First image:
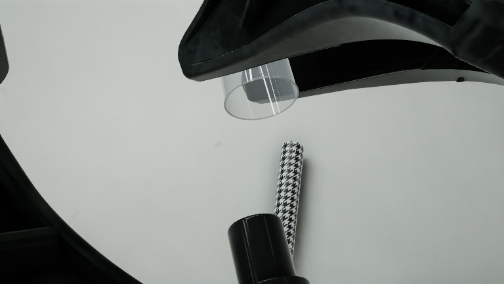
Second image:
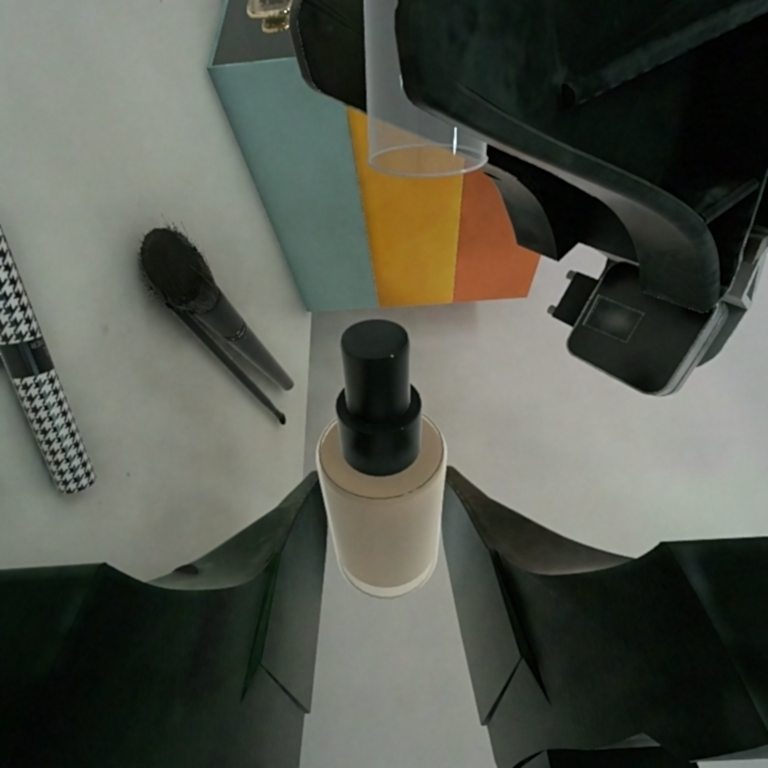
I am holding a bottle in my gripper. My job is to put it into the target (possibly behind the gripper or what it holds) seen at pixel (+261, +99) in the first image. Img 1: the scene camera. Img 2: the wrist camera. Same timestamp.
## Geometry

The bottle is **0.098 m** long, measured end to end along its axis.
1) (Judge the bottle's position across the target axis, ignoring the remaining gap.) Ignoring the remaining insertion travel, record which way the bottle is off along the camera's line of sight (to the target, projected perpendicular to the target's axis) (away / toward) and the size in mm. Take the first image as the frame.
Away, 10.1 mm
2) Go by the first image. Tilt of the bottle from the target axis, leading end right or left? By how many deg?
2° left
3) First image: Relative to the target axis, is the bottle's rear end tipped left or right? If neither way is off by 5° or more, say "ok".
ok
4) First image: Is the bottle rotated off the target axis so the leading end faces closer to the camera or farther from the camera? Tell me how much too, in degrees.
0°
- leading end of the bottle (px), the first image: [253, 224]
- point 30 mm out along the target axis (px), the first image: [282, 188]
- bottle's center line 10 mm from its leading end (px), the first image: [261, 256]
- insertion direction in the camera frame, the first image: [-0.19, -0.85, 0.49]
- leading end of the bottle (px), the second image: [374, 336]
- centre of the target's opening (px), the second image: [426, 160]
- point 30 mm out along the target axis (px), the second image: [423, 299]
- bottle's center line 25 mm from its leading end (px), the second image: [379, 413]
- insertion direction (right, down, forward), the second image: [-0.04, -0.76, -0.64]
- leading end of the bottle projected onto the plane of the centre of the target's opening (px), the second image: [364, 175]
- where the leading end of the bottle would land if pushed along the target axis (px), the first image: [232, 124]
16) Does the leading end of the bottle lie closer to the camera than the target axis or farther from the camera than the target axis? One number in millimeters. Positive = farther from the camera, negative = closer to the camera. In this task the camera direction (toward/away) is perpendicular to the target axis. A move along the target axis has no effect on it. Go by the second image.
-8.6
